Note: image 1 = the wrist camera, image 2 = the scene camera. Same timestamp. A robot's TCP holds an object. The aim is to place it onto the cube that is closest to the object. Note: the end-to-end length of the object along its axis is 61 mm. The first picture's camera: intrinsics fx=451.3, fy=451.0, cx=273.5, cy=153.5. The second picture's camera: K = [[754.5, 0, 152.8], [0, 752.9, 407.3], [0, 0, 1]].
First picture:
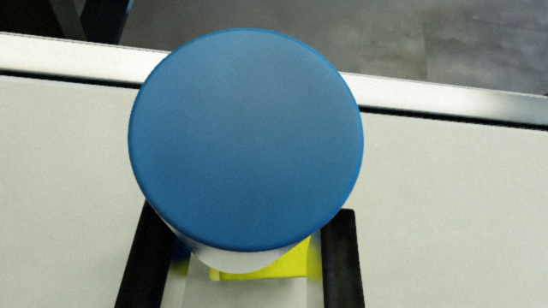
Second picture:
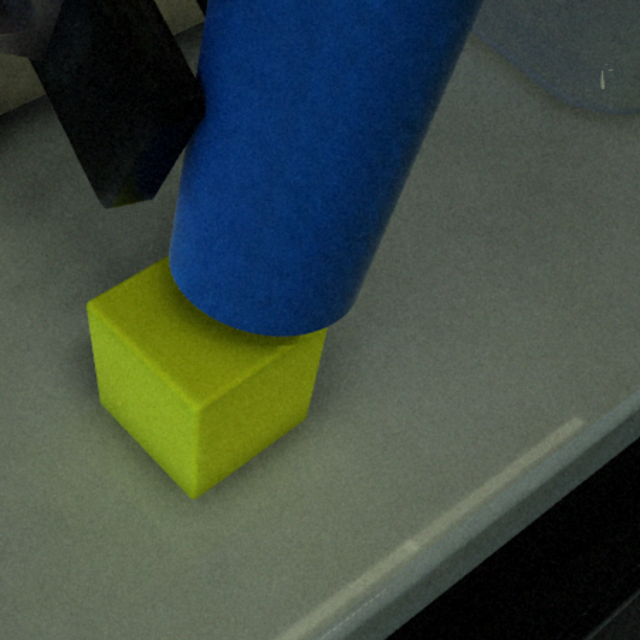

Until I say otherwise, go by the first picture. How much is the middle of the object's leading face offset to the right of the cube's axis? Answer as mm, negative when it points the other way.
-9.5

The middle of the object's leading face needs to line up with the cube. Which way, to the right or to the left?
right

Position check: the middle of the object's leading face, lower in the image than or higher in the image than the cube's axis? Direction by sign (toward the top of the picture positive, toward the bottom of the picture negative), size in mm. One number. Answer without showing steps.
2.2

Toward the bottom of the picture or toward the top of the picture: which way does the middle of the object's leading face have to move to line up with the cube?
down

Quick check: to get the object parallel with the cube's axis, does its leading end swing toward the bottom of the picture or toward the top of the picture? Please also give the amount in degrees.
up, 1 deg

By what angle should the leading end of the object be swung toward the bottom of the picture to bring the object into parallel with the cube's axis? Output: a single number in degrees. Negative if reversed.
-1

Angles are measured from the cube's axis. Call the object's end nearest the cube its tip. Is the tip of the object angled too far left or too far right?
Too far right
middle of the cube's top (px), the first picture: (271, 224)
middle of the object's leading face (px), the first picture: (239, 212)
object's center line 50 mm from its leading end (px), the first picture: (249, 157)
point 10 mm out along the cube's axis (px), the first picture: (280, 219)
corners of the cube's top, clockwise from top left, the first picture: (217, 172), (317, 173), (325, 276), (219, 281)
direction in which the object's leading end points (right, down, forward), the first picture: [-0.10, 0.29, 0.95]
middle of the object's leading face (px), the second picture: (264, 268)
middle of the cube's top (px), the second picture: (206, 308)
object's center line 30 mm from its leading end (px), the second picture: (313, 85)
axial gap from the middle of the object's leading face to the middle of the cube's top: 4.9 mm
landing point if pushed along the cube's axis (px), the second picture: (261, 290)
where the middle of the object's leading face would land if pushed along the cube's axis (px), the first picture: (236, 215)
